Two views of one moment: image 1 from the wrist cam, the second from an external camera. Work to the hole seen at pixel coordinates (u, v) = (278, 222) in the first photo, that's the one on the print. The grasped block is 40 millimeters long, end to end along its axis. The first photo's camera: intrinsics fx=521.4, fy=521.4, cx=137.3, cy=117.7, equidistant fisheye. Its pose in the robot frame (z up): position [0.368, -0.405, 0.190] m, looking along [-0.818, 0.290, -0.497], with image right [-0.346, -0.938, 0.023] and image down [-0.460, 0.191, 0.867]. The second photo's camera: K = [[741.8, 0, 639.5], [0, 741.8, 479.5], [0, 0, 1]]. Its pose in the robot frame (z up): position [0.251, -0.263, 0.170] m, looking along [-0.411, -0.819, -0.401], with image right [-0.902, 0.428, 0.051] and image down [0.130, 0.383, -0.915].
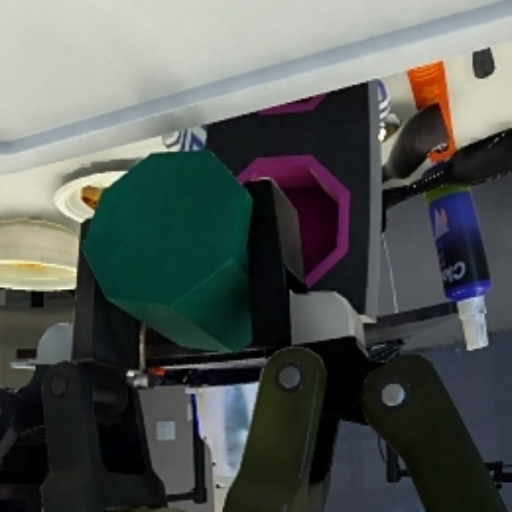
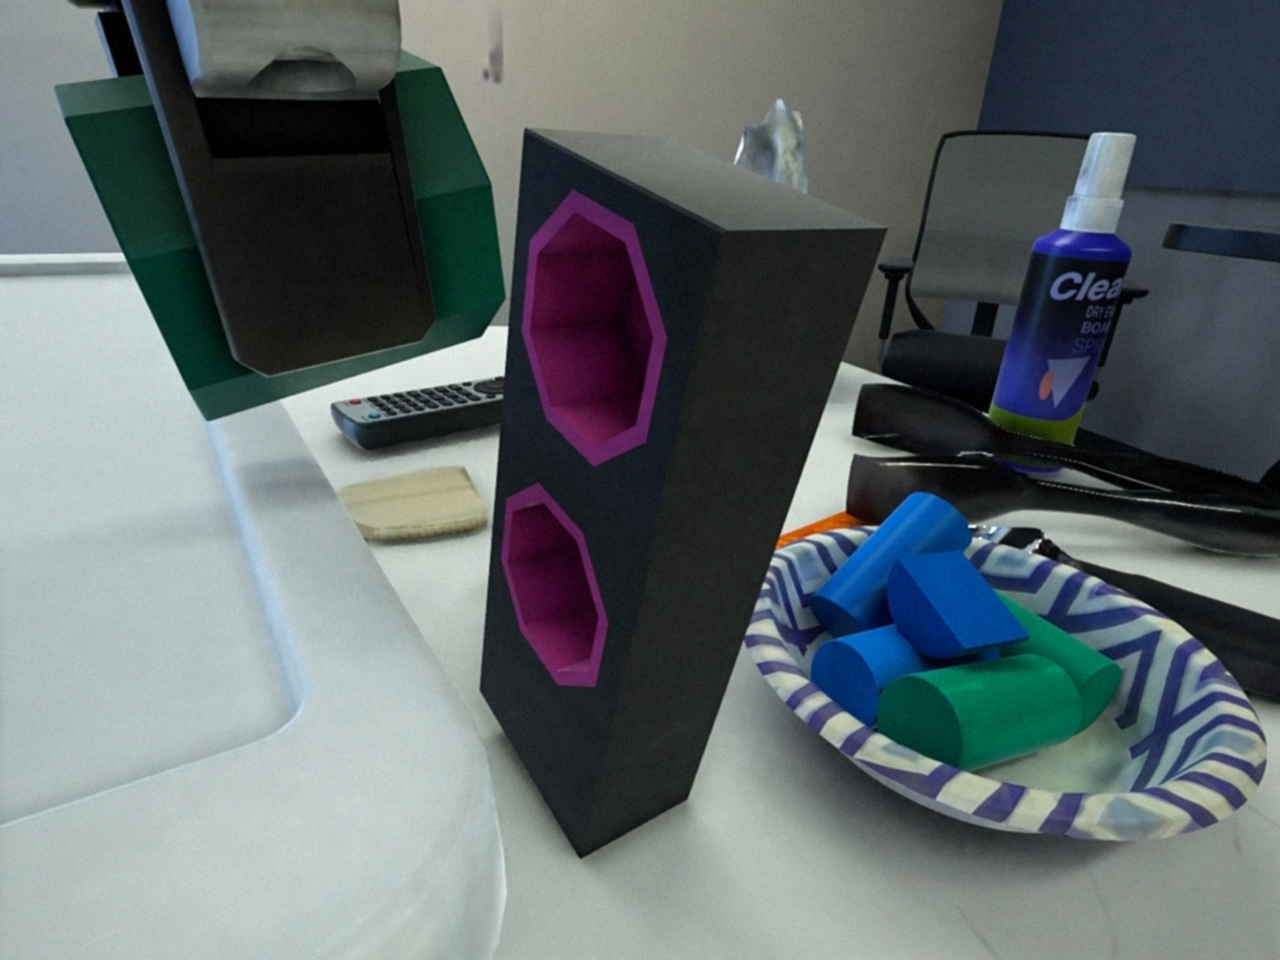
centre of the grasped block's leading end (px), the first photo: x=222, y=286
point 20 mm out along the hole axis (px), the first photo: x=260, y=206
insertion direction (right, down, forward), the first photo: [0.51, 0.42, 0.75]
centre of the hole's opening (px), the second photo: x=583, y=334
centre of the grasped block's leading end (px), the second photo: x=443, y=200
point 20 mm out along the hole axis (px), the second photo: x=486, y=344
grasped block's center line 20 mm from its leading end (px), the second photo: x=301, y=231
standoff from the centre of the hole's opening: 30.7 mm
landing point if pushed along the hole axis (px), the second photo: x=618, y=202
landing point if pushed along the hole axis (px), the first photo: x=257, y=299

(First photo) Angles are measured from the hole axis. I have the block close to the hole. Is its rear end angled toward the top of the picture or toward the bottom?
Top

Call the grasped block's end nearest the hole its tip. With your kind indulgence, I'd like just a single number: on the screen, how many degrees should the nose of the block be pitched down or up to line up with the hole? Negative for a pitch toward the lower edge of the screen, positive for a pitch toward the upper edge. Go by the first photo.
+12°

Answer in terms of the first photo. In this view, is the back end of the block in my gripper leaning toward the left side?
No

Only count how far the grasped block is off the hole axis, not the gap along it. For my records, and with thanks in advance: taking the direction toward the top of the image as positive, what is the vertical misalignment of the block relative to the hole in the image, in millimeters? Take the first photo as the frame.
-24.7 mm

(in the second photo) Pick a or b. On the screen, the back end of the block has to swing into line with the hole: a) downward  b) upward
b

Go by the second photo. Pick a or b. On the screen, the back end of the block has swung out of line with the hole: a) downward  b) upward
a

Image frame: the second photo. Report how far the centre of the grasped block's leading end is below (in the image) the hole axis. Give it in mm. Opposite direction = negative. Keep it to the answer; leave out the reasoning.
-22.3

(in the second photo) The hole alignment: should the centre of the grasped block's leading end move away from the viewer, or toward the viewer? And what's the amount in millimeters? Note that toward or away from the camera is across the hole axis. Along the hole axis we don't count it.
14.1 mm away

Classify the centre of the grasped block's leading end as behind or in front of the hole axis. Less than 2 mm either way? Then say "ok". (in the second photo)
in front
